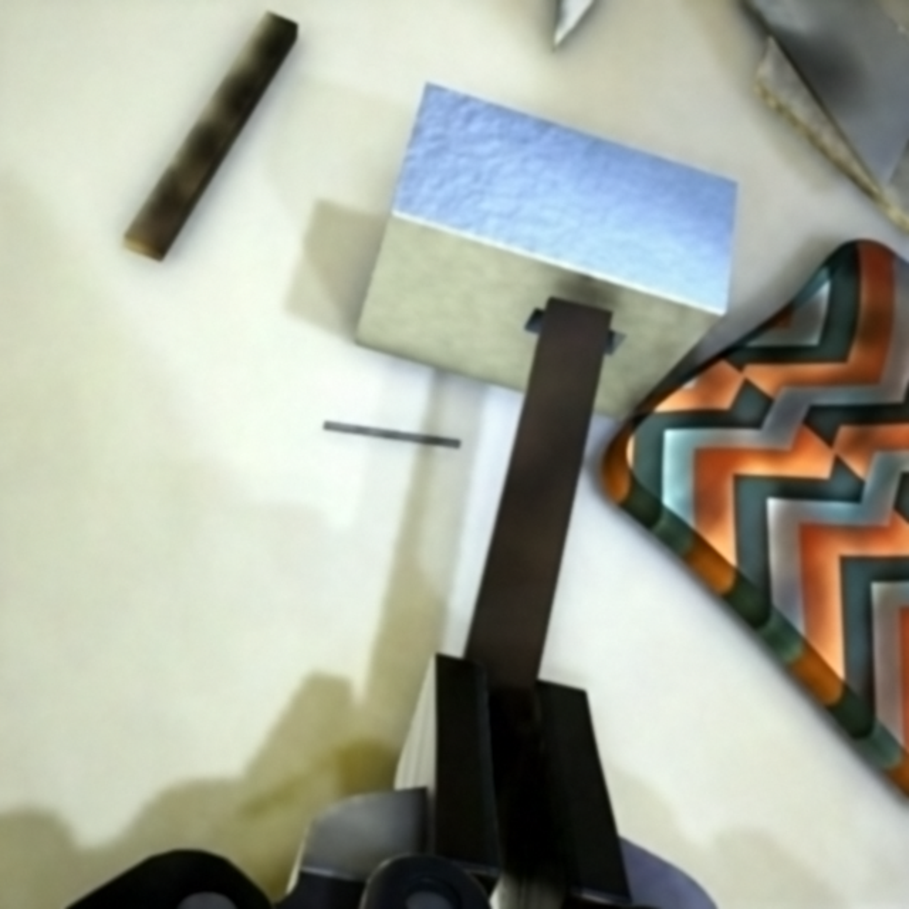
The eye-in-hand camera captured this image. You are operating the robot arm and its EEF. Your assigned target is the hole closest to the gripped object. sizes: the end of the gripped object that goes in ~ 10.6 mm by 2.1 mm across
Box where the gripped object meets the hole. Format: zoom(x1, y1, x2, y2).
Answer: zoom(340, 140, 730, 530)
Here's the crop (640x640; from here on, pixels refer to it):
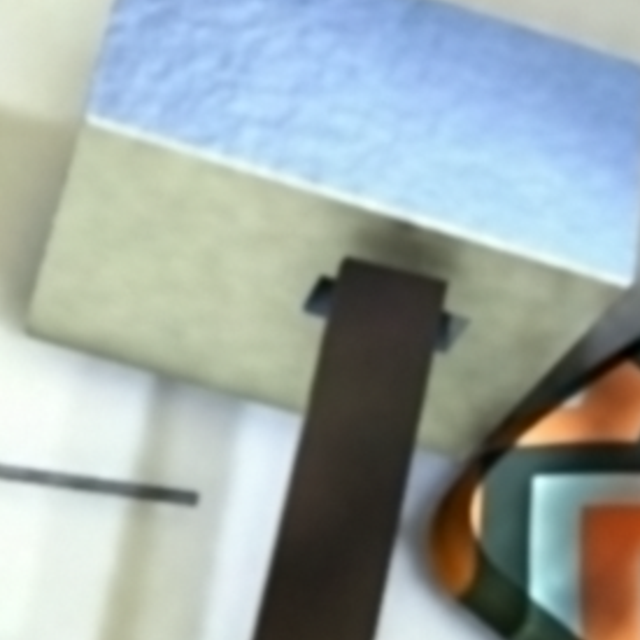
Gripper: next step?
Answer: Tilt the gripped object's rear end 2 deg right and 6 deg towards the camera, pivoting on its leading end. Move the gripped object 10 mm away from the camera. Then guide it straight in.
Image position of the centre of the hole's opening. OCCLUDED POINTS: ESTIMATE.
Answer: [384, 315]
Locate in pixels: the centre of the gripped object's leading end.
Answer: [394, 270]
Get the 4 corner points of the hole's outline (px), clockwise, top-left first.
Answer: [321, 274], [472, 319], [445, 354], [299, 311]
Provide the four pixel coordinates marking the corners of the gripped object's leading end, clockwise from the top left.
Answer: [345, 250], [448, 281], [441, 290], [340, 259]
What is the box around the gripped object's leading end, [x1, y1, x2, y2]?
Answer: [340, 250, 448, 290]
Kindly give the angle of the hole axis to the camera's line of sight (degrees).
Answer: 58 deg
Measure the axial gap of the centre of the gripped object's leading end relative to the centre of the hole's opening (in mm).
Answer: 1 mm
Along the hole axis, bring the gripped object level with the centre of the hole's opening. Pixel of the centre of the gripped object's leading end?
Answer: [395, 260]
